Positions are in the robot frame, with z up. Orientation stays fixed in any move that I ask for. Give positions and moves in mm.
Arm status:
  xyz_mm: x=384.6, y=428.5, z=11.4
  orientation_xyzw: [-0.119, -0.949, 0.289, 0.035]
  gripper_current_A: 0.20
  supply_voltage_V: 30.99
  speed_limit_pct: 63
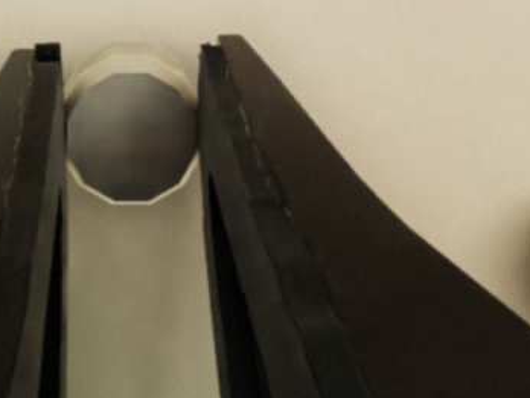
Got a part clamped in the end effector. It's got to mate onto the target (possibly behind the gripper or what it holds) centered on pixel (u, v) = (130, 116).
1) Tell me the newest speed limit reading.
63%

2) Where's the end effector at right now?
x=384.6, y=428.5, z=11.4
